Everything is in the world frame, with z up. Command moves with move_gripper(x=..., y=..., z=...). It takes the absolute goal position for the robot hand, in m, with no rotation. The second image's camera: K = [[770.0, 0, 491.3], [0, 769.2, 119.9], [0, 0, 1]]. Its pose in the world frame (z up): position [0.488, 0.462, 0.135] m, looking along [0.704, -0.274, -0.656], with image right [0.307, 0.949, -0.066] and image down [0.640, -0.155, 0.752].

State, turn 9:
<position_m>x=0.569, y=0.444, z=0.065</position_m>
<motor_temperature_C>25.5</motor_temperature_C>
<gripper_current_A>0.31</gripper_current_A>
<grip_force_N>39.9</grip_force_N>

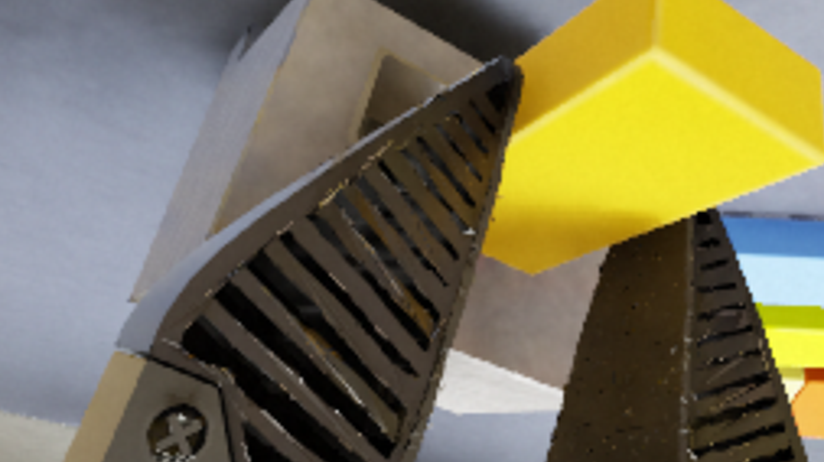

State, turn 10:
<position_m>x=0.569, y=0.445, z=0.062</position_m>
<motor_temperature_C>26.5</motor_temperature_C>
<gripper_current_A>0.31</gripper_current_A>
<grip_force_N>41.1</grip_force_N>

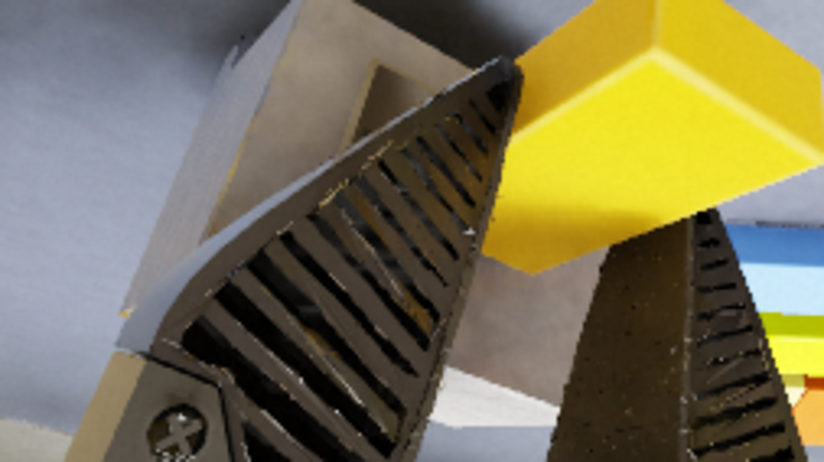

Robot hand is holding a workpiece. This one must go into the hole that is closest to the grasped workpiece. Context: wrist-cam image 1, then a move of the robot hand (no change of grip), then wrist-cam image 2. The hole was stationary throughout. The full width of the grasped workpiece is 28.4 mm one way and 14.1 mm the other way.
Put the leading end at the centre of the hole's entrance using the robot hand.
move_gripper(x=0.572, y=0.436, z=0.044)
